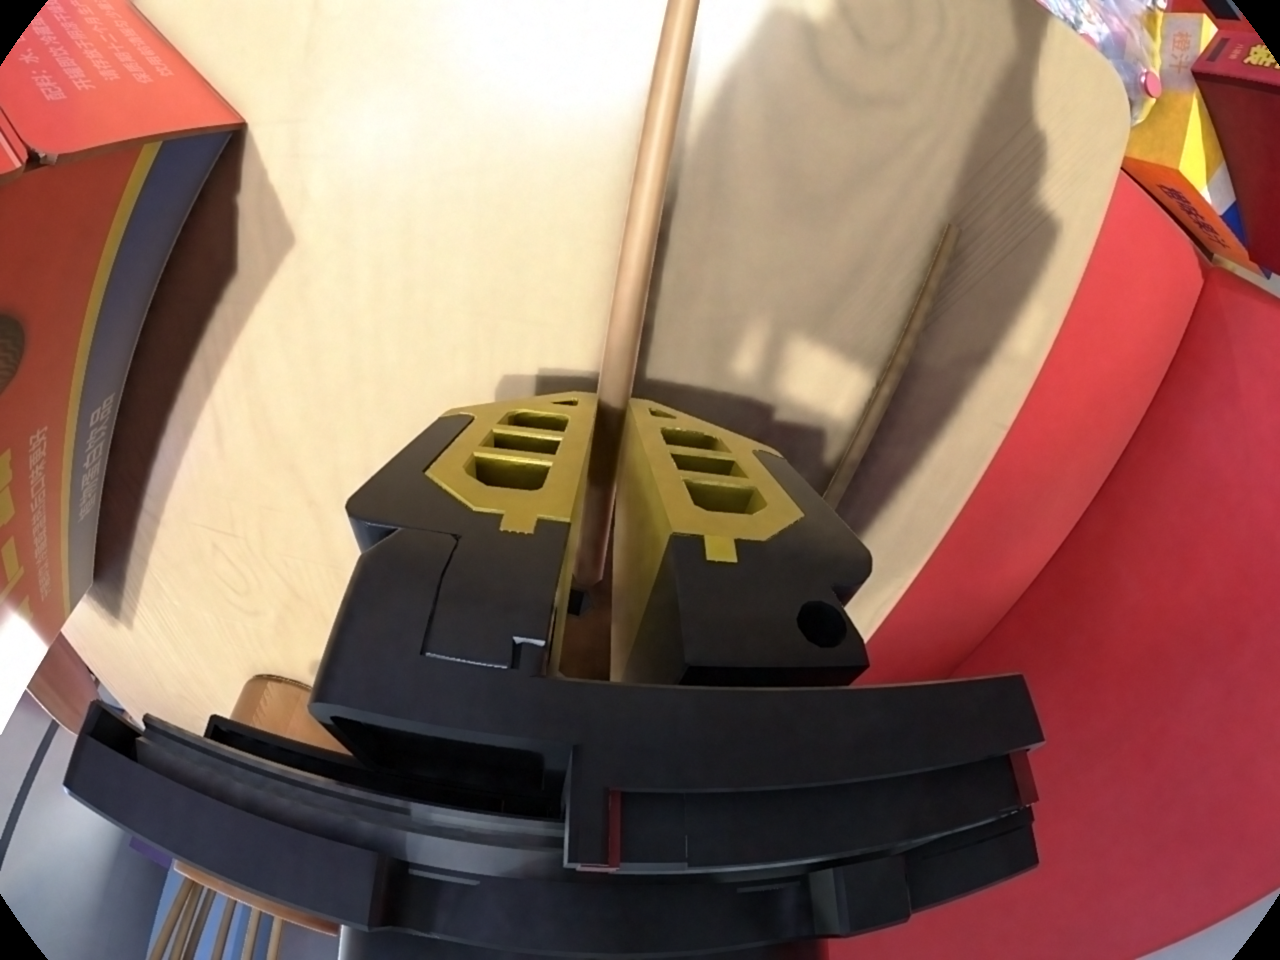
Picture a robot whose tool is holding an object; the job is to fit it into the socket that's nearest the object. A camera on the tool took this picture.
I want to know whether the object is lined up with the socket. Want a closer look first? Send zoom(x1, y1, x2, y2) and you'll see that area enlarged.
zoom(470, 460, 650, 640)
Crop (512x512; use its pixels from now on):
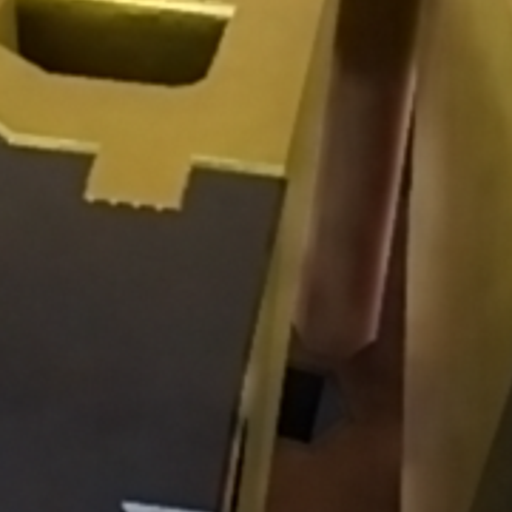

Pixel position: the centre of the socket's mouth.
(291,402)

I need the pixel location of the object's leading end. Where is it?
(333,329)

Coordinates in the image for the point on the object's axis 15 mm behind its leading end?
(351,200)

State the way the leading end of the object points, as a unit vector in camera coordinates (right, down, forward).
[-0.16, 0.84, 0.51]

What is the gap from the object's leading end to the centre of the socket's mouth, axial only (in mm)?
4.9

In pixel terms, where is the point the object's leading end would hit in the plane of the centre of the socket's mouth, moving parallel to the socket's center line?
(325,364)

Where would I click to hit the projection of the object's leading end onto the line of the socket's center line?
(299,367)

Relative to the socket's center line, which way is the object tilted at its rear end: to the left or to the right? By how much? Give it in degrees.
4.0 deg left

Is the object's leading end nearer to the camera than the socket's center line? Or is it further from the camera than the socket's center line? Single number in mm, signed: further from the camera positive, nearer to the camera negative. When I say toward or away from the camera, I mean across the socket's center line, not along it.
5.6

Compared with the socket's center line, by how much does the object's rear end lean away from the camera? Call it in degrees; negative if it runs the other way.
4.4

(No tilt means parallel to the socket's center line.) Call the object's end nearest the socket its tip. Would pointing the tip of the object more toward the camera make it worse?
Yes
